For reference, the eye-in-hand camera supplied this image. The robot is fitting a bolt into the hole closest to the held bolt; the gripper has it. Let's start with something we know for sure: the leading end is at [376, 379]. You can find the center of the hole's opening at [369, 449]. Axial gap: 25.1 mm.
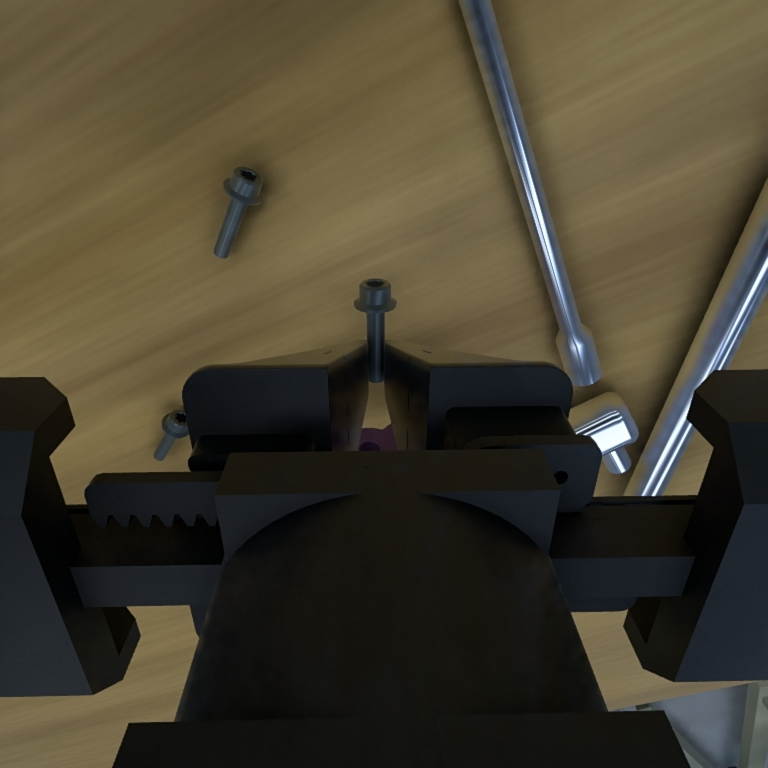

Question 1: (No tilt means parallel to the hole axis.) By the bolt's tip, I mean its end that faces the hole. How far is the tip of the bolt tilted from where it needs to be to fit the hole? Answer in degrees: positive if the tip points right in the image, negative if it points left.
+2°
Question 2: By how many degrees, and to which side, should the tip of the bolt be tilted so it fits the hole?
2° to the left
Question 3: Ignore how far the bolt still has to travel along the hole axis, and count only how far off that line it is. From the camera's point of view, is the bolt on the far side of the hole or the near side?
The far side
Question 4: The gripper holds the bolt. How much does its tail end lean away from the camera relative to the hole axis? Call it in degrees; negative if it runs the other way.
+6
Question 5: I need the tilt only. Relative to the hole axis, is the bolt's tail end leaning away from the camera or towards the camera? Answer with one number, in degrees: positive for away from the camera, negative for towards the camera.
+6
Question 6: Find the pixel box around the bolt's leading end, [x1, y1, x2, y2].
[368, 374, 384, 383]
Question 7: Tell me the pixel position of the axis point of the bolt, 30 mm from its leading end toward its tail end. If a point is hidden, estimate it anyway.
[375, 292]
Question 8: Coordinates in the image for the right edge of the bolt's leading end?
[384, 378]
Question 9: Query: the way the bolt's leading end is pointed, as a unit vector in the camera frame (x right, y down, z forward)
[0.01, 0.86, 0.51]
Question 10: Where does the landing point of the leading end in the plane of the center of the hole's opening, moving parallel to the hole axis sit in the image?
[374, 435]
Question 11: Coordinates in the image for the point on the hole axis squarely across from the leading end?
[371, 391]
